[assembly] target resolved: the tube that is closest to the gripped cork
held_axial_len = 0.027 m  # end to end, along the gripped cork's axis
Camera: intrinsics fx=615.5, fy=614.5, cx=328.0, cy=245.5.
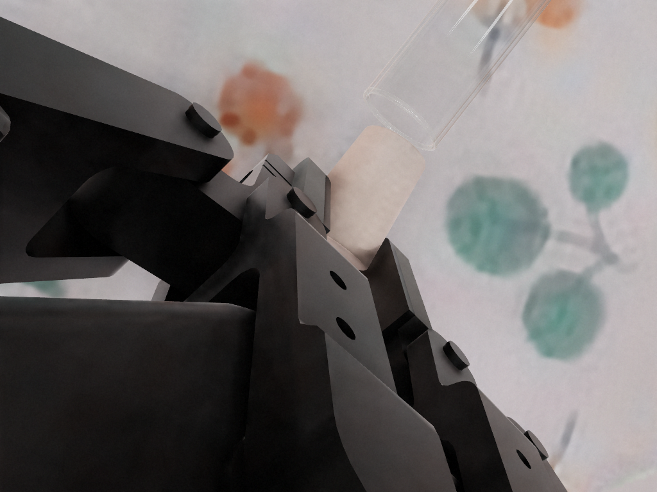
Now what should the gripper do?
Tilt the gripped cork's tail end 4° to the left and 6° further from the camera, pivoting on its leading end. Shift the gripped cork 3 mm to the left and 4 mm nearer to the camera. Then push it straight in.
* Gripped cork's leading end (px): [395, 147]
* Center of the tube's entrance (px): [398, 122]
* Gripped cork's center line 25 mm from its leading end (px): [333, 238]
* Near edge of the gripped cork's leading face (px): [404, 136]
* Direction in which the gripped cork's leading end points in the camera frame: [0.56, -0.81, 0.16]
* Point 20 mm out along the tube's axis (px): [341, 194]
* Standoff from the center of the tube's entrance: 4 mm
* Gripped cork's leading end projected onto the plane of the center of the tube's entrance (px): [405, 134]
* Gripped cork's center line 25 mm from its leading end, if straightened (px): [326, 235]
